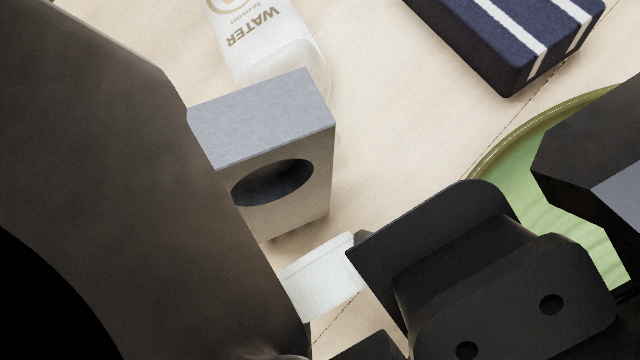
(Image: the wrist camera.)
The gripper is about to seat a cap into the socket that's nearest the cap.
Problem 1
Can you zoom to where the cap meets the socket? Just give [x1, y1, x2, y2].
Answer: [140, 110, 390, 360]
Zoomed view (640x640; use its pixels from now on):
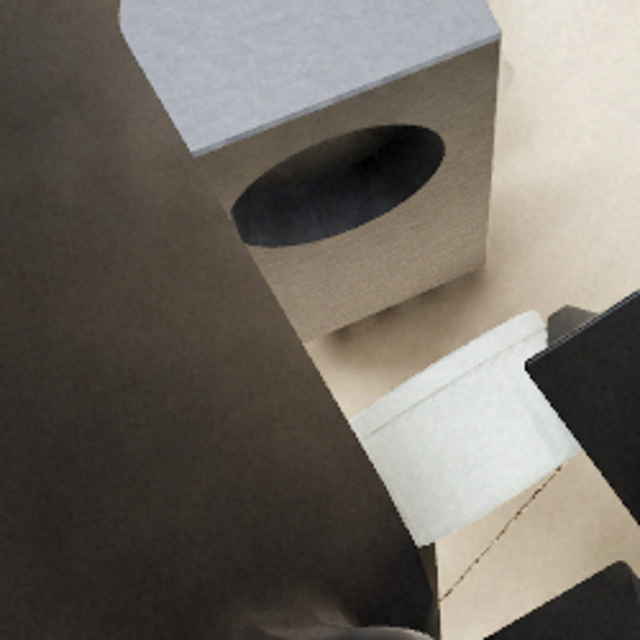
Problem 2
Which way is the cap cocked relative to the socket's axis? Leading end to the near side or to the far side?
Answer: near side
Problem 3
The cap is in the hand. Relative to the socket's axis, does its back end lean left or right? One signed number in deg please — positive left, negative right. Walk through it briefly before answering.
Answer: Leading end at [441, 367]
10 mm back along its center line: [477, 428]
If it were straight, that would be at [469, 432]
The difference has a component of 8.5 px right
At about 7.06 px/mm, that's 8.5 / 7.06 = 1.2 mm
Its back end leans asin(1.2 / 10) = 7° that way, so its leading end points left
Answer: -7
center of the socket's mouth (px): [340, 190]
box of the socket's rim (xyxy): [228, 124, 445, 247]
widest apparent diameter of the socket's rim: 231 px
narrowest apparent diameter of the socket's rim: 92 px
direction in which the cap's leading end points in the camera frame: [-0.52, -0.82, 0.23]
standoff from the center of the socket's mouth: 32.5 mm
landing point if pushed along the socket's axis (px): [359, 180]
